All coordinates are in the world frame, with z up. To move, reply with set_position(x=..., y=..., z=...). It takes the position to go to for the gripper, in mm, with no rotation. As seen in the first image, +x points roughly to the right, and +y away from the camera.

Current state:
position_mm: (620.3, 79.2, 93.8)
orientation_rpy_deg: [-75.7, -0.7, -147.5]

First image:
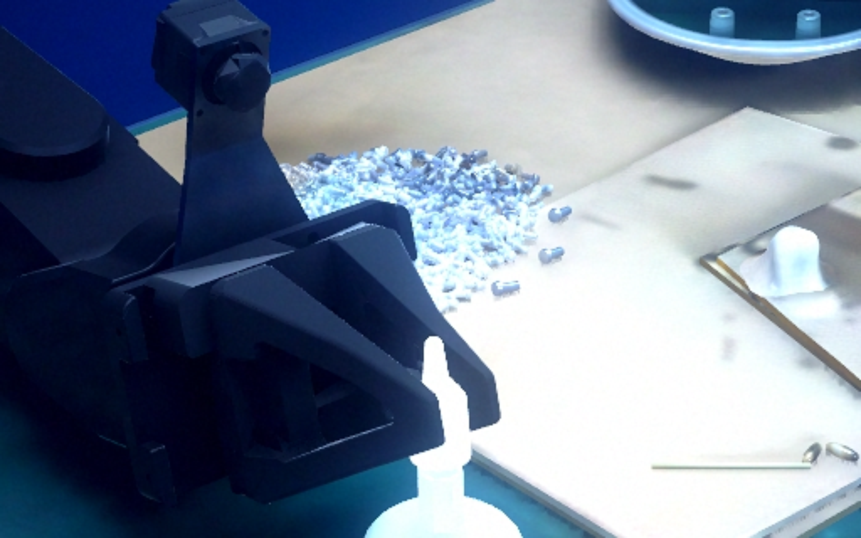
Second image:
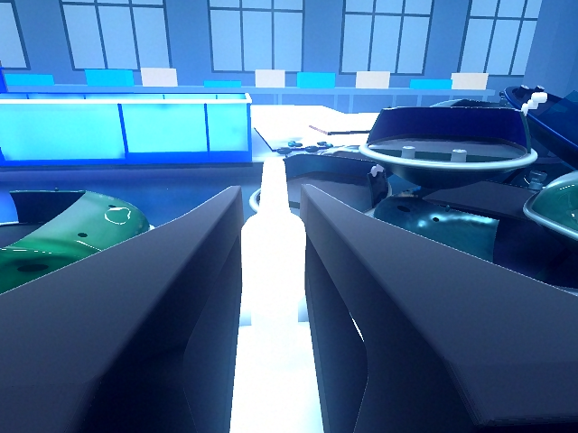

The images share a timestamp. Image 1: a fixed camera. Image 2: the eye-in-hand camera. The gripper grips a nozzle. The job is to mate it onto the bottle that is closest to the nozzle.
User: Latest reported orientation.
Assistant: [-75.7, -0.7, -147.5]
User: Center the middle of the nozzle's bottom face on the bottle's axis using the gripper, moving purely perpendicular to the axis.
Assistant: set_position(x=620.3, y=79.2, z=93.8)
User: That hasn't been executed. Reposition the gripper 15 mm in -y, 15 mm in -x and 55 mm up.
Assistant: set_position(x=605.3, y=64.2, z=148.8)
